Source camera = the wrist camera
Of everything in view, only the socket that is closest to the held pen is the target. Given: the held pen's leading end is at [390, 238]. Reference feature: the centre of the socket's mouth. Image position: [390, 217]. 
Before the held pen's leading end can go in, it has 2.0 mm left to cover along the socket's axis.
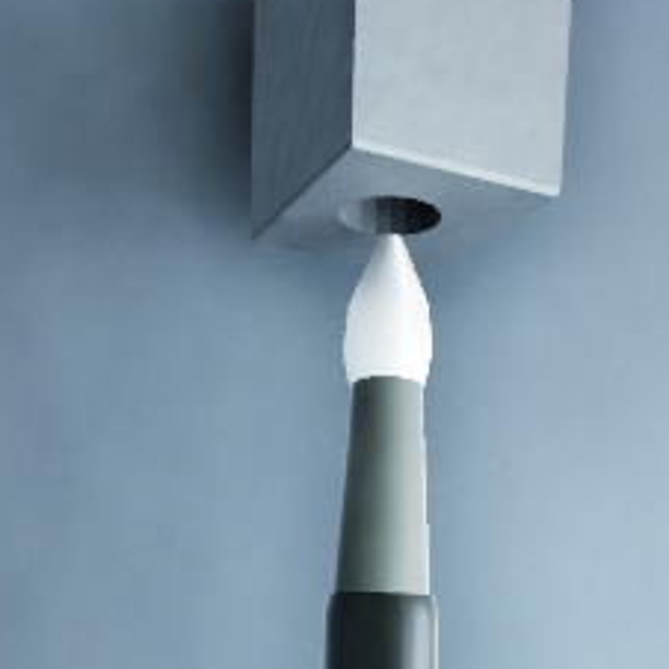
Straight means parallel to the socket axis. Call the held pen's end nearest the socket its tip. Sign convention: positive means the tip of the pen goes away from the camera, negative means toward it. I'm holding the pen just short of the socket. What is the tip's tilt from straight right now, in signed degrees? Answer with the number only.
4

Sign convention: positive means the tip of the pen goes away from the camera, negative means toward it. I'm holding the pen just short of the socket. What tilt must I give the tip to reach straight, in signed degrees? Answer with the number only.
-4

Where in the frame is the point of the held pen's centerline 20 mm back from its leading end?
[384, 463]

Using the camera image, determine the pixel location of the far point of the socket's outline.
[389, 236]

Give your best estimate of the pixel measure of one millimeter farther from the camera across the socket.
4.3

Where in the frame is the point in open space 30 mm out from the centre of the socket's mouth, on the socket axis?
[378, 554]

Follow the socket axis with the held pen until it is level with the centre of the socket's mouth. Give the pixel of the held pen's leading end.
[391, 216]
